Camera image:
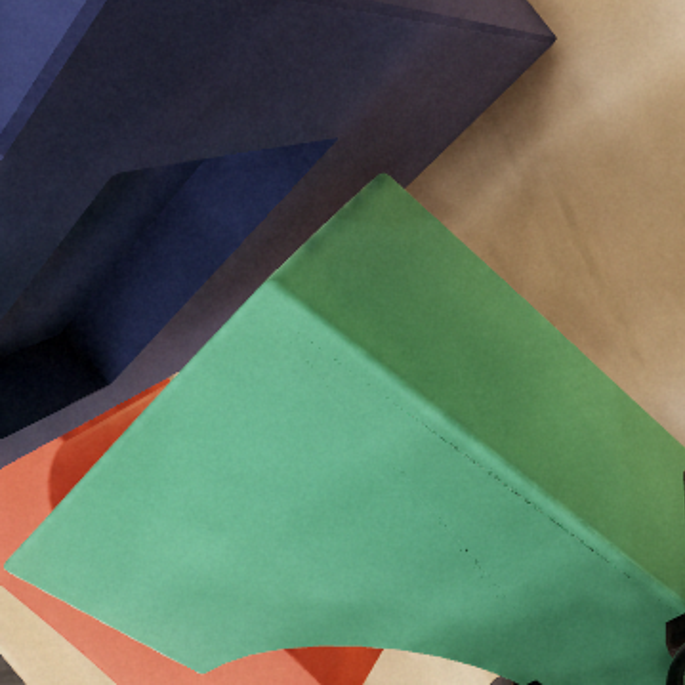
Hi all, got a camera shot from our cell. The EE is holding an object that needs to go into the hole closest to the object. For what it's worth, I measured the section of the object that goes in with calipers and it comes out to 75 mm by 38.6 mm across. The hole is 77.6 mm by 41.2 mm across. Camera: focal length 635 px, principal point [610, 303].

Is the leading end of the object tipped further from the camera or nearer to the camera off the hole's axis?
Nearer

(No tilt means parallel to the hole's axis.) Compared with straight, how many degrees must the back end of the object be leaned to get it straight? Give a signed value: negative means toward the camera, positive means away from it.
-8°

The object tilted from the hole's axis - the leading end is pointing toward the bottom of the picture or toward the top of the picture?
Down

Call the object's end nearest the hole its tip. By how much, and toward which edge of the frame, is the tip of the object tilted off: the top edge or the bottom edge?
10° toward the bottom edge

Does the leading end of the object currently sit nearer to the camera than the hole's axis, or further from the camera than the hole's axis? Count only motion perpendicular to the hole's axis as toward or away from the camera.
Nearer

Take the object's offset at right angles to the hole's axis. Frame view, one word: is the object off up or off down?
up
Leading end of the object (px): [193, 359]
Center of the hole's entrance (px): [111, 314]
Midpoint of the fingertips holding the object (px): [644, 528]
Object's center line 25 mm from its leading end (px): [326, 451]
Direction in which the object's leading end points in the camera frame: [-0.67, -0.65, -0.35]
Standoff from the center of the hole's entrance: 13.0 mm
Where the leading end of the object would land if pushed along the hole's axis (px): [131, 296]
